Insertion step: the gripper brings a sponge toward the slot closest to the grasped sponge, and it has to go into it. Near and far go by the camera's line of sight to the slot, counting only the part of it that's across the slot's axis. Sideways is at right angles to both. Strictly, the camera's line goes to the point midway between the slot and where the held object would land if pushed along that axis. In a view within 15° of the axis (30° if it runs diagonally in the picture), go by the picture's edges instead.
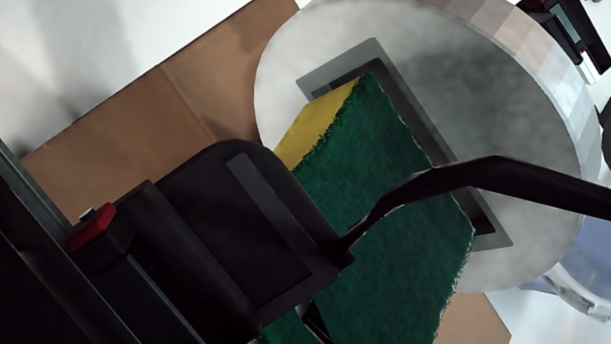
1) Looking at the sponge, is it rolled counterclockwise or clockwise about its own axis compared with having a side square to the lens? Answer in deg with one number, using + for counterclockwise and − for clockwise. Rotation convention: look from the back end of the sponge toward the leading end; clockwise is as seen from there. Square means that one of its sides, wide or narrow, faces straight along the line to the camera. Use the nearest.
-31
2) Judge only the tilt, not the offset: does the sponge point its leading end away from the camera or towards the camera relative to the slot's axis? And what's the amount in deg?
Away, 9 degrees
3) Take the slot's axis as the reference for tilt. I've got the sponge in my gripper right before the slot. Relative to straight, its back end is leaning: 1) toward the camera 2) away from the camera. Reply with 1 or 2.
1
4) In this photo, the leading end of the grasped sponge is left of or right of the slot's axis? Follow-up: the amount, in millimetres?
Left, 2 mm
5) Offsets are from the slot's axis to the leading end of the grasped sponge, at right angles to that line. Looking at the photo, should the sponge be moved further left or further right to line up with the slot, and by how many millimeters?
Further right, 2 mm
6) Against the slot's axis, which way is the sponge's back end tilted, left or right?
Right
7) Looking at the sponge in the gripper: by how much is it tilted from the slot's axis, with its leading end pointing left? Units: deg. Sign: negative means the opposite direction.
4
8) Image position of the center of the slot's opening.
(401, 159)
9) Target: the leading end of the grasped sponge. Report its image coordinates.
(392, 163)
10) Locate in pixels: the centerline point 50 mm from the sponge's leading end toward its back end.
(339, 254)
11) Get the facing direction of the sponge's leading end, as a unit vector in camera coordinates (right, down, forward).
[0.38, -0.46, 0.80]
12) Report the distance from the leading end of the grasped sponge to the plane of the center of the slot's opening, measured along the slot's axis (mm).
5 mm
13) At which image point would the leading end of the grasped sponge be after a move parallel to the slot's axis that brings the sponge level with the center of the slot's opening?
(398, 155)
